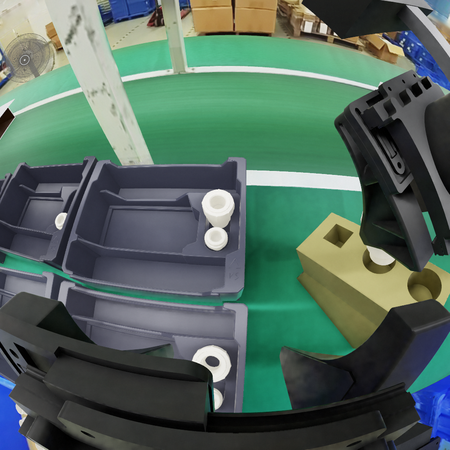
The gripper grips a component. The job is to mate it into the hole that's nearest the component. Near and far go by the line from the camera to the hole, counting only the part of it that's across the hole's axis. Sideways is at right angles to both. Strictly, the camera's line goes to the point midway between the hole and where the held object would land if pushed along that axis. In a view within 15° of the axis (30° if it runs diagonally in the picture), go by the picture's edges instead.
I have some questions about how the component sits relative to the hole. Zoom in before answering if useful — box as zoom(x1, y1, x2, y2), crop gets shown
zoom(330, 200, 430, 300)
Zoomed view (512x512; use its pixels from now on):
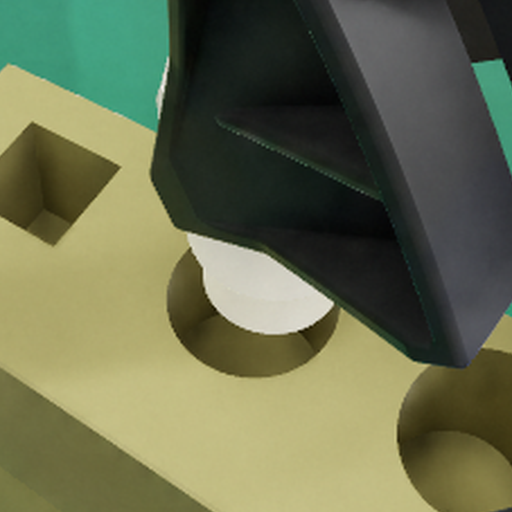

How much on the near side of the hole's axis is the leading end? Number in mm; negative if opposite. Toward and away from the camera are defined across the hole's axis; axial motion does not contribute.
0

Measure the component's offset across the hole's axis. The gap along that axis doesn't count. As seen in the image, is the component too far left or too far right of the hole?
Too far right
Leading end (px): (272, 273)
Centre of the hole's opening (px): (254, 297)
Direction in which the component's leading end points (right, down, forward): [0.45, 0.69, 0.58]
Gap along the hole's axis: 9 mm
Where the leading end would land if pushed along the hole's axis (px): (269, 299)
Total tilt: 1°
